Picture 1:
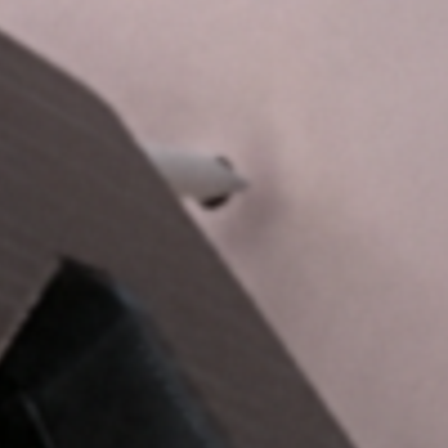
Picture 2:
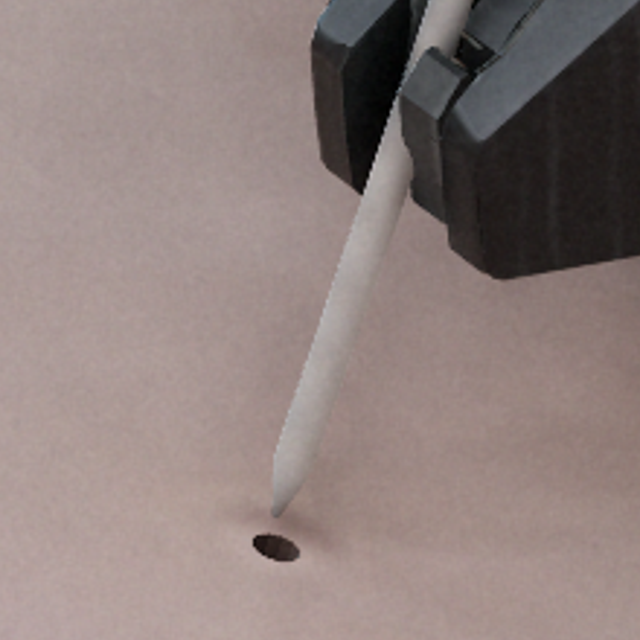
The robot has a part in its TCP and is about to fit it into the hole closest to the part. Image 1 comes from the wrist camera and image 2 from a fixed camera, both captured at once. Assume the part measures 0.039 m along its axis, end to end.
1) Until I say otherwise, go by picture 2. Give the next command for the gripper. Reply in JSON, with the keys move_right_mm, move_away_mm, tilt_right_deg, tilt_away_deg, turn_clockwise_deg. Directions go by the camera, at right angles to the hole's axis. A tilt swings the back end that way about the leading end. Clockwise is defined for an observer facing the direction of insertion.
{"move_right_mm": 0.5, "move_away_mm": -2.2, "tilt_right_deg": 0, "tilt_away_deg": 1, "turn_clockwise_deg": 0}

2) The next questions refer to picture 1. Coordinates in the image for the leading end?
(246, 185)

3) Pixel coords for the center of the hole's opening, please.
(212, 182)

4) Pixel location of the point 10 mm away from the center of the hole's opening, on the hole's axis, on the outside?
(66, 154)

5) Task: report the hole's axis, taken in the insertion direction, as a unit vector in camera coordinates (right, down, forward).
[0.60, 0.08, 0.79]

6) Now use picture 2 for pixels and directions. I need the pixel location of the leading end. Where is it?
(275, 515)

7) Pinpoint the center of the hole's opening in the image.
(275, 548)

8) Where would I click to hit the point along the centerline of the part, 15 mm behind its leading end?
(363, 259)

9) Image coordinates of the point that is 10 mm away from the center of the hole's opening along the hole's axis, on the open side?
(332, 375)

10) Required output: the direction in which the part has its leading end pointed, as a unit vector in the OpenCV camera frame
[-0.29, 0.85, 0.45]

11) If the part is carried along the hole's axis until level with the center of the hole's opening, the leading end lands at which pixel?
(273, 523)

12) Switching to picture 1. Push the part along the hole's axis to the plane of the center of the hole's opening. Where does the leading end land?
(253, 186)
